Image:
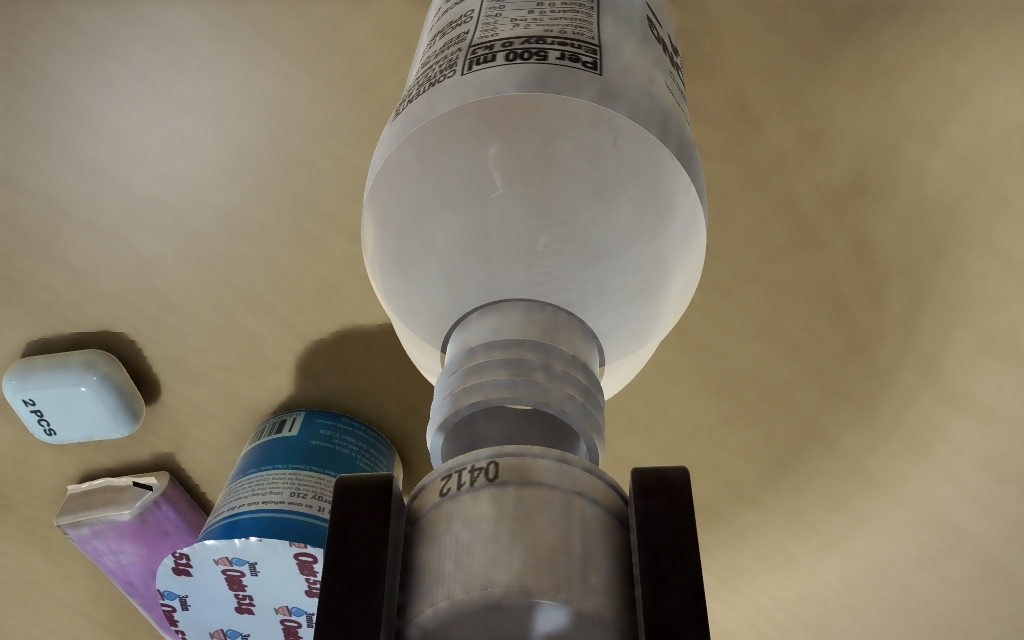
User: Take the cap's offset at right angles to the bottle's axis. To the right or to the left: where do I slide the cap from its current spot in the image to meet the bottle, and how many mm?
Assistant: To the left, 1.5 mm
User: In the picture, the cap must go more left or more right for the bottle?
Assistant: More left
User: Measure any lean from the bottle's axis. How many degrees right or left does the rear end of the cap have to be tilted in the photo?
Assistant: 2° left.
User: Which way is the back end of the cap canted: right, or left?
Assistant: It's canted right.
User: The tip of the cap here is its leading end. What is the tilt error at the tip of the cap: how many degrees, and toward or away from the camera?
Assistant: 5° away from the camera
